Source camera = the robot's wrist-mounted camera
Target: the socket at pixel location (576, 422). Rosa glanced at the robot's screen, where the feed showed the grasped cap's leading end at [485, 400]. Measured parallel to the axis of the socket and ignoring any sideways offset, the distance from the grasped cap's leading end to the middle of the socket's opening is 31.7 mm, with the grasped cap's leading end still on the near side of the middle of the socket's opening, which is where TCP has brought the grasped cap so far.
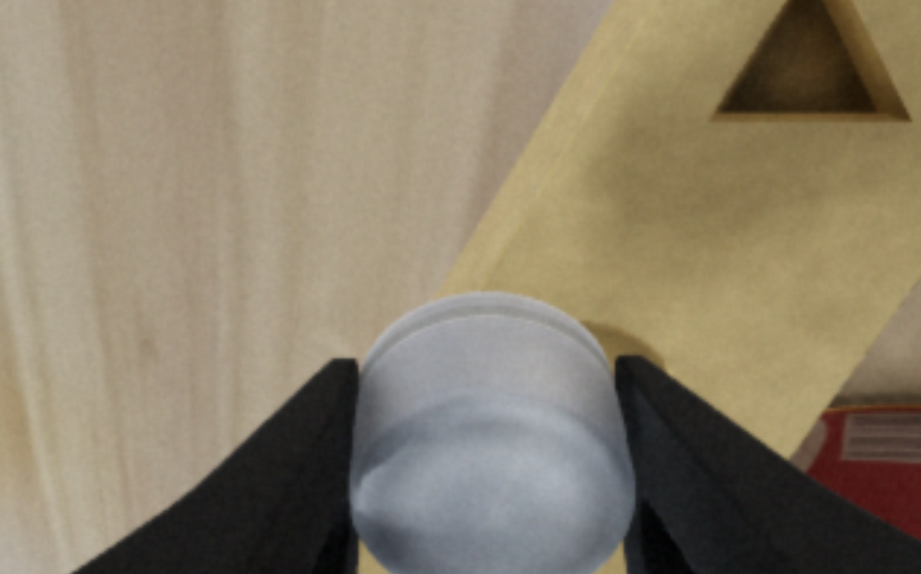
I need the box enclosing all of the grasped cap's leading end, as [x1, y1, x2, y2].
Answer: [356, 291, 615, 497]

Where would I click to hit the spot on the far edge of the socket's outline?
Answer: [593, 517]

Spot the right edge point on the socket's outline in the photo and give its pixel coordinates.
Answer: [683, 404]

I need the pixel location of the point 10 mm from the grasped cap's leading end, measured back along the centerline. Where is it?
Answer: [489, 465]

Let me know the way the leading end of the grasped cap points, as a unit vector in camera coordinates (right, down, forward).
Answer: [0.02, -0.40, 0.92]

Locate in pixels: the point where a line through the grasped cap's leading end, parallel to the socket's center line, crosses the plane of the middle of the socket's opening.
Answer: [478, 301]

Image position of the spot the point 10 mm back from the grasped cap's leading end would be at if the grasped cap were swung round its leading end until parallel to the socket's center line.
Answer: [488, 447]

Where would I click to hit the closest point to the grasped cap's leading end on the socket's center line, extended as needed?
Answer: [613, 557]

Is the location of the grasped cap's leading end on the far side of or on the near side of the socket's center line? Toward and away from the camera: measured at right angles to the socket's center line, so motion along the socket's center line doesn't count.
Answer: Near side

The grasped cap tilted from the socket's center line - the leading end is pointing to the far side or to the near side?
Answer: Near side

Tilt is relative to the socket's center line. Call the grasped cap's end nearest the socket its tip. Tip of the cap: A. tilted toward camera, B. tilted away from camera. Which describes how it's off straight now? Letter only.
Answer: A
